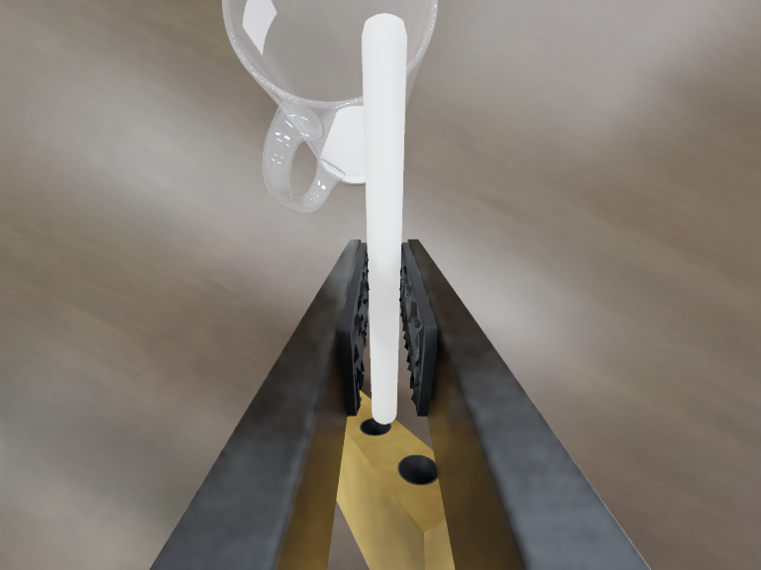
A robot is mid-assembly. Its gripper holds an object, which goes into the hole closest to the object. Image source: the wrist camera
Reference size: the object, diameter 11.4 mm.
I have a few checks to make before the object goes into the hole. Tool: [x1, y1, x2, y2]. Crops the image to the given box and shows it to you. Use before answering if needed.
[310, 340, 470, 500]
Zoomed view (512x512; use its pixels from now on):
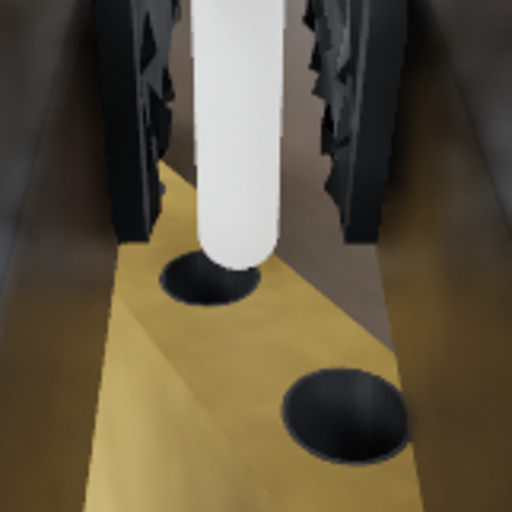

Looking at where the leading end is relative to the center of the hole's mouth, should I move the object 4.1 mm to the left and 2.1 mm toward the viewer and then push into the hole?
Not yet. Swing the object's tail end 25° away from the viewer, pivoting on its leading end. Then make that move, and push it straight in.

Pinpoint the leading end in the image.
(238, 235)

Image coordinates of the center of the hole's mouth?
(210, 276)

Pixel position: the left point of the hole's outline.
(163, 277)

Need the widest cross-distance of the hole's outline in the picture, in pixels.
93

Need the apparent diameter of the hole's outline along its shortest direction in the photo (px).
53

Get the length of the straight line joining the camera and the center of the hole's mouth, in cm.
13.1 cm

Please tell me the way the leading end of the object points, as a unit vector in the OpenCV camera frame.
[0.01, 0.90, 0.43]

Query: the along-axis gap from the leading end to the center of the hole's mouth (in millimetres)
4.5

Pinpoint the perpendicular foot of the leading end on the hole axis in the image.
(209, 244)

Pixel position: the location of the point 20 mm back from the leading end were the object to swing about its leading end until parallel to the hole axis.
(235, 98)
